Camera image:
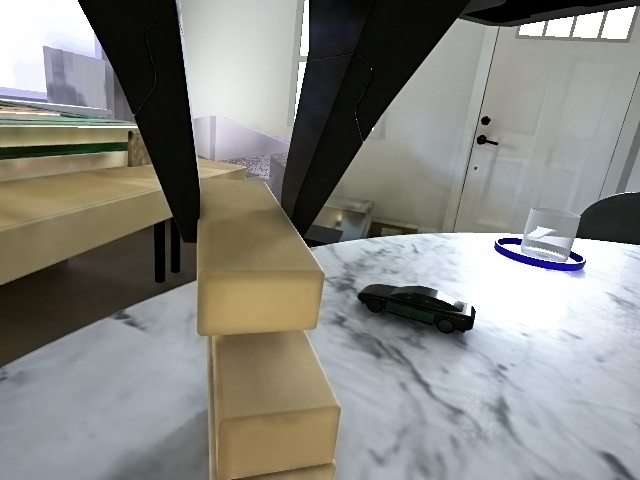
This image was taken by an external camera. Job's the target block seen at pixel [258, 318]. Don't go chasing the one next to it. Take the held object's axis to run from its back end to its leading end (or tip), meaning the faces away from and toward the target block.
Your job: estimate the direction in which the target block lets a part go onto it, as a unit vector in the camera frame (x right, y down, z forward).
[-0.10, 0.95, 0.29]

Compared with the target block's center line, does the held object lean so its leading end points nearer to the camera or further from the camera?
Further

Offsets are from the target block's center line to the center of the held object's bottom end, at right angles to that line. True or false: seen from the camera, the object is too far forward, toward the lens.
False

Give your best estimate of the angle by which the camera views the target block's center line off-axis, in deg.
61.1

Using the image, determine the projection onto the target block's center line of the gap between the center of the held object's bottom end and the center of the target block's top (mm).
13

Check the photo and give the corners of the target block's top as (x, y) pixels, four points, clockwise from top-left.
x=210, y=268, x=277, y=267, x=345, y=407, x=217, y=424

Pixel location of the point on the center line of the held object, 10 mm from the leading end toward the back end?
x=243, y=224

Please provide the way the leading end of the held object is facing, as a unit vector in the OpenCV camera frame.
[-0.13, 0.93, 0.35]

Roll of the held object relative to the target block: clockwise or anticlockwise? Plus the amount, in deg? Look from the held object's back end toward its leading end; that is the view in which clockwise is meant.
0.9° anticlockwise

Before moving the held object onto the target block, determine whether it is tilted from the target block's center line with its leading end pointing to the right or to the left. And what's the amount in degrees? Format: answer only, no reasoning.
1.2° left

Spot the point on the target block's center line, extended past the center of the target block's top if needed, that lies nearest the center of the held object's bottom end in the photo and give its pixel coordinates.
x=261, y=273

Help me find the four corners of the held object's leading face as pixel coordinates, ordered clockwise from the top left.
x=196, y=214, x=263, y=217, x=318, y=331, x=196, y=339

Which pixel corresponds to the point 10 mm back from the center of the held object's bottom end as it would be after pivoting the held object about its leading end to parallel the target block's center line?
x=242, y=224

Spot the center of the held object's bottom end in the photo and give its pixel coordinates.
x=241, y=257
